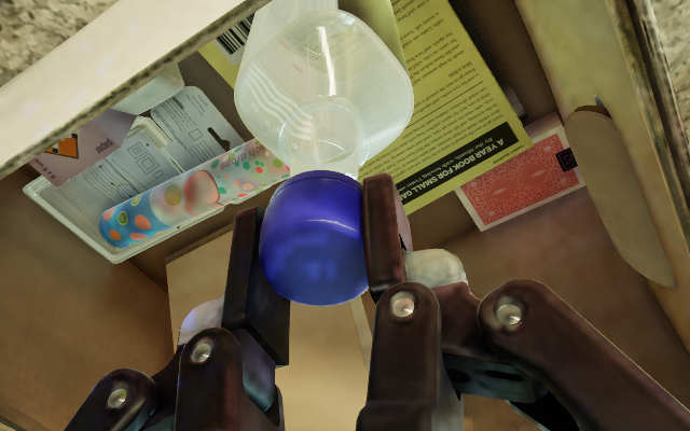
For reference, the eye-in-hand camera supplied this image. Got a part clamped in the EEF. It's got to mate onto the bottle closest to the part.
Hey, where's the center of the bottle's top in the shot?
(324, 174)

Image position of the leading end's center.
(322, 212)

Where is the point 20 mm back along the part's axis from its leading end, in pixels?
(319, 264)

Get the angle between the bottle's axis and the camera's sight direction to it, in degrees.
35.7°

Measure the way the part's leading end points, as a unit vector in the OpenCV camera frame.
[0.00, -0.63, 0.78]

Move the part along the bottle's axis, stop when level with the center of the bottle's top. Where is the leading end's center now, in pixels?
(323, 139)

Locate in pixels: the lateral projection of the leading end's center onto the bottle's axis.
(323, 249)

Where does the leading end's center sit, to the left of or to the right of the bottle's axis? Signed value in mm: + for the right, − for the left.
-0.4

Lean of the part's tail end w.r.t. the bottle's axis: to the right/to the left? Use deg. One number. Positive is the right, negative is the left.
-1.2

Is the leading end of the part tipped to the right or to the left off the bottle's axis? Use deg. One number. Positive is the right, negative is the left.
1.2

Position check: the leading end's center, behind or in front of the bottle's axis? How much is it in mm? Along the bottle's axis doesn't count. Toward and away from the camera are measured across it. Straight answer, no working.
In front, 13.7 mm

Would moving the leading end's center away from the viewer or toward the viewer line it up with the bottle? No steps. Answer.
Away

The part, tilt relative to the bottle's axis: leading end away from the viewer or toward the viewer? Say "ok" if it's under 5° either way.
ok

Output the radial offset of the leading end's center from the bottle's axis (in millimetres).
13.7 mm
